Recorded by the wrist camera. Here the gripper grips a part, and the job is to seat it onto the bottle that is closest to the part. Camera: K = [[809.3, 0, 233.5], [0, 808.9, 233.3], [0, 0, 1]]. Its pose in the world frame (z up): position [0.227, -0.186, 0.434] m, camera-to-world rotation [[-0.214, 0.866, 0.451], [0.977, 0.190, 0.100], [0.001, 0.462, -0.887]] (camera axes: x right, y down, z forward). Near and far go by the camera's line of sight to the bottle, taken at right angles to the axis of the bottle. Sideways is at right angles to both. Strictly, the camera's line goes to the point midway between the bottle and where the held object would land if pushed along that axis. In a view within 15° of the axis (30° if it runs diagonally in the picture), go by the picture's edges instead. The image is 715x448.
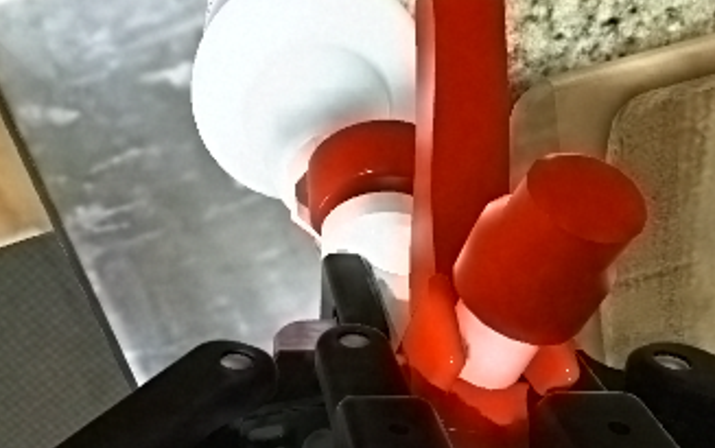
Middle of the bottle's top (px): (340, 196)
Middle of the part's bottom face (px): (376, 169)
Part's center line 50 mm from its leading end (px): (399, 356)
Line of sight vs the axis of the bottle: 25.9°
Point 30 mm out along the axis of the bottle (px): (355, 252)
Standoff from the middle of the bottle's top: 13 mm
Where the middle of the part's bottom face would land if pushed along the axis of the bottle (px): (368, 149)
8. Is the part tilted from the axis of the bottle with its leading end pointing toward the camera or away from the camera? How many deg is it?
Toward, 23.3°
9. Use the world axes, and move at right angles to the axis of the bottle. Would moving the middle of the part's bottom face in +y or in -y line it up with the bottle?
-y
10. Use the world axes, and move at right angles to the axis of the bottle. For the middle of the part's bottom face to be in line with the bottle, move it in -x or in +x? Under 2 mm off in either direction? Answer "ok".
+x
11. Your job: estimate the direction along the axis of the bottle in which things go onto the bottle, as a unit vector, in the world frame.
[0.00, 0.00, -1.00]
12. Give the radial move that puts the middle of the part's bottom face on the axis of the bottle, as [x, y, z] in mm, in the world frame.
[14.0, -3.5, 0.0]
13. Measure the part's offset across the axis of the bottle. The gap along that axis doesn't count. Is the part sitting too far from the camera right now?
No
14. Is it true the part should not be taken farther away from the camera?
No
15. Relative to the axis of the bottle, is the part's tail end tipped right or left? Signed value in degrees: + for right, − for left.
-9.5
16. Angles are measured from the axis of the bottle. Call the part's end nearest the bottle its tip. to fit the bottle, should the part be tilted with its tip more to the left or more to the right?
left
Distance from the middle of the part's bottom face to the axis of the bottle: 14 mm
